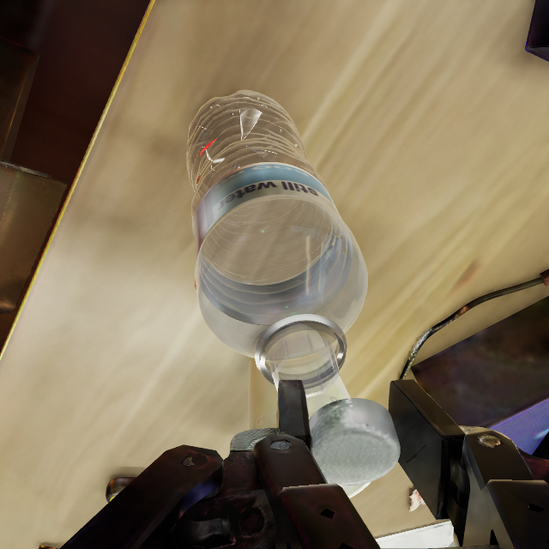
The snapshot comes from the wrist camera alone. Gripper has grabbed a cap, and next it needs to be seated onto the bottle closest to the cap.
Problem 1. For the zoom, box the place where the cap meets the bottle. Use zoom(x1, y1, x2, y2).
zoom(230, 280, 430, 480)
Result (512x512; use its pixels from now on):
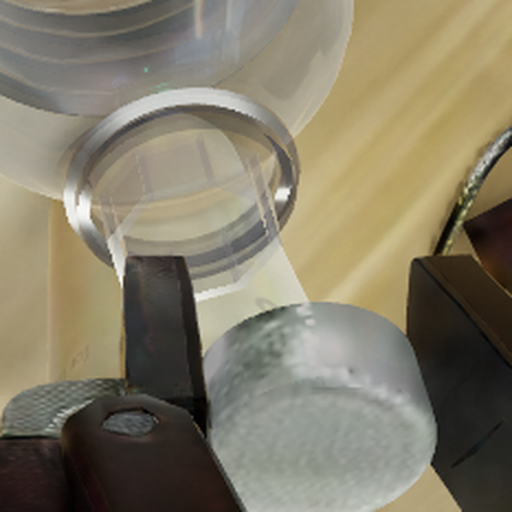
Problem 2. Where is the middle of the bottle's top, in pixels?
(196, 243)
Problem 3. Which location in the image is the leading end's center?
(304, 379)
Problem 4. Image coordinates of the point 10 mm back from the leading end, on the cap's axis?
(320, 453)
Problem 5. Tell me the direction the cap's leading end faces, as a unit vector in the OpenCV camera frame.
[-0.07, -0.59, 0.81]
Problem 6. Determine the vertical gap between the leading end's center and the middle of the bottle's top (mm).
14.8 mm
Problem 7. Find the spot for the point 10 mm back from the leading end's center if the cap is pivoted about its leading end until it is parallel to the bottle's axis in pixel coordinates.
(327, 452)
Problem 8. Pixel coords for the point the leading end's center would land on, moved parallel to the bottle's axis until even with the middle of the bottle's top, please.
(274, 283)
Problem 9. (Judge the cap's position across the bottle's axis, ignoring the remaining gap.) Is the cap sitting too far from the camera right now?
Yes
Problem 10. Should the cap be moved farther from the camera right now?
No
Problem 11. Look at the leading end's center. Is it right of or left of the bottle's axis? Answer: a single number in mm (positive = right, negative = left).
7.7
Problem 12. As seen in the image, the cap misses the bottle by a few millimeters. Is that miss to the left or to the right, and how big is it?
To the right, 7.7 mm
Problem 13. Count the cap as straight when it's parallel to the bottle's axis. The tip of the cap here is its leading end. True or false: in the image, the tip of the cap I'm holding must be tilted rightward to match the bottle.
False
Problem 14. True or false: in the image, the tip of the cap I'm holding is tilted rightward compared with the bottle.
True
